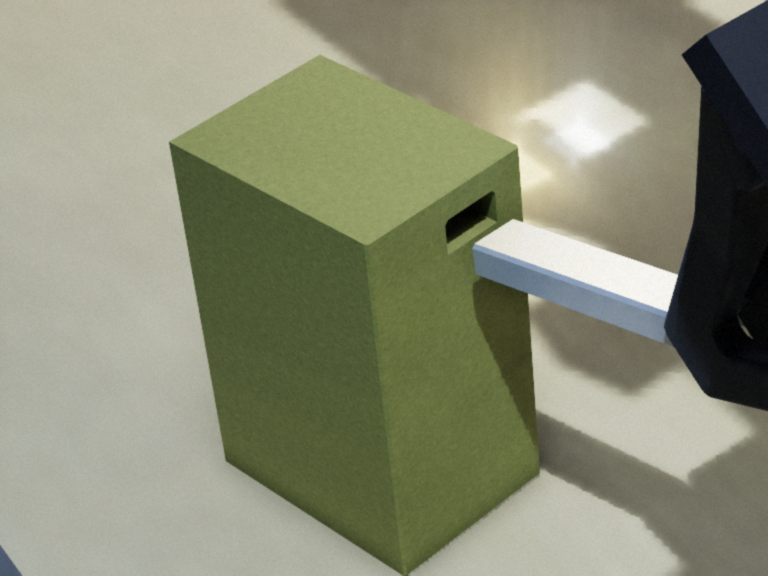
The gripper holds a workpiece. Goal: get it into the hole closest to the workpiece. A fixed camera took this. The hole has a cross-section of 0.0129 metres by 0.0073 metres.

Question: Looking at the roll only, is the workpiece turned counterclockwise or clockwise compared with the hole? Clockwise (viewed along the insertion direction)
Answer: Clockwise

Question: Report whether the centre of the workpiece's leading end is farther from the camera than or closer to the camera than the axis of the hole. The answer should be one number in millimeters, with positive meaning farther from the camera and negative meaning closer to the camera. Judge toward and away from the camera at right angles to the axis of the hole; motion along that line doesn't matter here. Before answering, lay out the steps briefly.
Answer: Leading end at (495, 245), hole at (471, 222)
Gap along the axis ≈ 5.6 mm
Pushed straight in, it lands at (473, 234)
Its miss has a component of 7.1 px farther from the camera
Scale that way ≈ 3.28 px/mm
Offset = 7.1 / 3.28 = 2.2 mm
Final answer: 2.2

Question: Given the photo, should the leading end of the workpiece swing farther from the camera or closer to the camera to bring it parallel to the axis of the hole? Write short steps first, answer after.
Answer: Leading end at (495, 245)
30 mm back along its center line: (625, 291)
If it were straight, that would be at (624, 309)
The difference has a component of 6.1 px closer to the camera
At about 3.12 px/mm, that's 6.1 / 3.12 = 2.0 mm
Its back end leans asin(2.0 / 30) = 4° that way, so its leading end points farther from the camera
Final answer: Closer

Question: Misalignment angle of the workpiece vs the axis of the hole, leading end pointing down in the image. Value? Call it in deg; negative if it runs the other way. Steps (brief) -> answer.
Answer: Leading end at (495, 245)
30 mm back along its center line: (625, 291)
If it were straight, that would be at (624, 309)
The difference has a component of 17.2 px up in the image
At about 5.88 px/mm, that's 17.2 / 5.88 = 2.9 mm
Its back end leans asin(2.9 / 30) = 6° that way, so its leading end points down in the image
Final answer: 6

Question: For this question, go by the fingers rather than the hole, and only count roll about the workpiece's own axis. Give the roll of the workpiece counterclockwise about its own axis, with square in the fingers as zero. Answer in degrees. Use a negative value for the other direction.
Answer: -2

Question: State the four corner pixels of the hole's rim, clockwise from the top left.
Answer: (444, 221), (494, 189), (497, 222), (447, 255)

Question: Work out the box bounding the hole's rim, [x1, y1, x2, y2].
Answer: [444, 189, 497, 255]

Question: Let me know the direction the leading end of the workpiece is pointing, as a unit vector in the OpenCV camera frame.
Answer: [-0.70, -0.27, 0.66]

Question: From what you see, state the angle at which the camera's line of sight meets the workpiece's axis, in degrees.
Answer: 51
